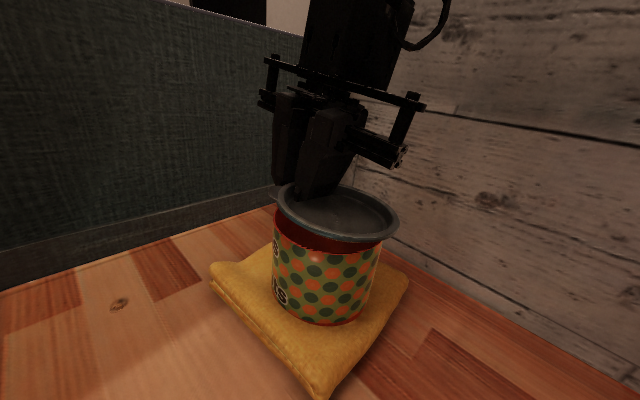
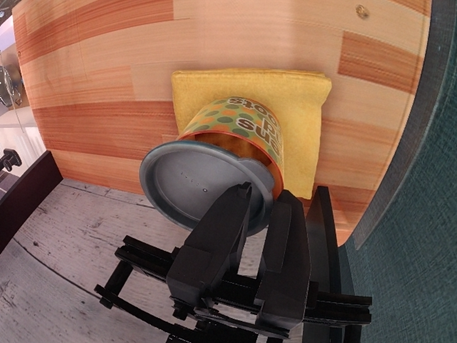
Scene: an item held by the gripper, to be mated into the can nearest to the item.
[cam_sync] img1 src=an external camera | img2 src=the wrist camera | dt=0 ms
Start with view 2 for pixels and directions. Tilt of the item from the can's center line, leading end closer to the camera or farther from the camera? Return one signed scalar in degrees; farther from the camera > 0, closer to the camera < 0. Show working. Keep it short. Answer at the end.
Leading end at [206, 191]
10 mm back along its center line: [199, 207]
If it were straight, that would be at [200, 206]
The difference has a component of 1.5 px farther from the camera
At about 1.41 px/mm, that's 1.5 / 1.41 = 1.1 mm
Its rear end leans asin(1.1 / 10) = 6° that way, so its leading end points closer to the camera
=> -6
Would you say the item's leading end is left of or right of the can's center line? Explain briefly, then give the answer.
Leading end at [206, 191], can at [219, 187]
Gap along the axis ≈ 5.7 mm
Pushed straight in, it lands at [209, 184]
Its miss has a component of 10.8 px left
Scale that way ≈ 2.0 px/mm
Offset = 10.8 / 2.0 = 5.4 mm
=> left
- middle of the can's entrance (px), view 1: [329, 218]
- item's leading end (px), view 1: [335, 214]
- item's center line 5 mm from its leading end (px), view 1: [337, 206]
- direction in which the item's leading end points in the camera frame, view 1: [-0.20, 0.90, 0.40]
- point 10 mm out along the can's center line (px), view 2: [214, 201]
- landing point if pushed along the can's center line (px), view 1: [334, 223]
